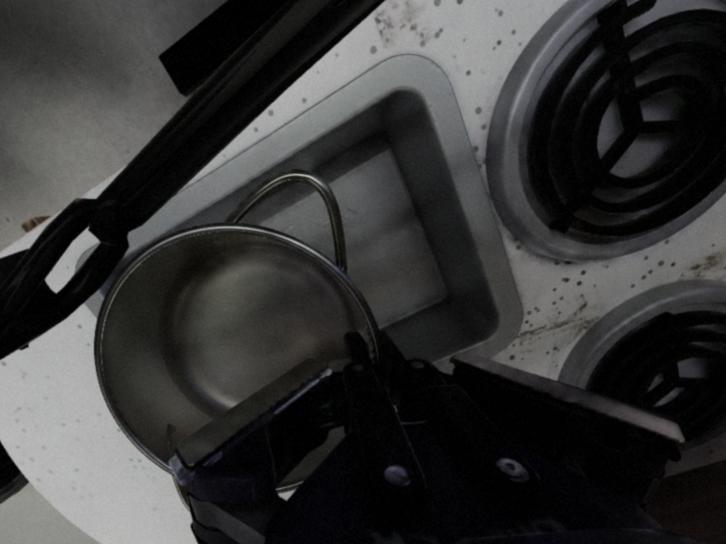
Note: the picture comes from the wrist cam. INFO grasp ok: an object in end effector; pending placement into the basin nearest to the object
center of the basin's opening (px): (299, 306)
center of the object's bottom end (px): (263, 336)
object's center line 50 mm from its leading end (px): (245, 365)
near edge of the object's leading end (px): (289, 256)
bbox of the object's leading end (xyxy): [181, 252, 345, 410]
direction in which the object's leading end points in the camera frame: [0.03, -0.26, 0.97]
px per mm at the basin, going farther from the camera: 1.4
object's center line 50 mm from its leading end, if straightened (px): (245, 378)
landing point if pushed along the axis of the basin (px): (267, 326)
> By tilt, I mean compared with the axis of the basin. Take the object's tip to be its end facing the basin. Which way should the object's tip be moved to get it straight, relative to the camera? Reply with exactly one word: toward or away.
toward
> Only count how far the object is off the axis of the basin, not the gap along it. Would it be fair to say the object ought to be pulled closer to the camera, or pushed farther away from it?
pulled
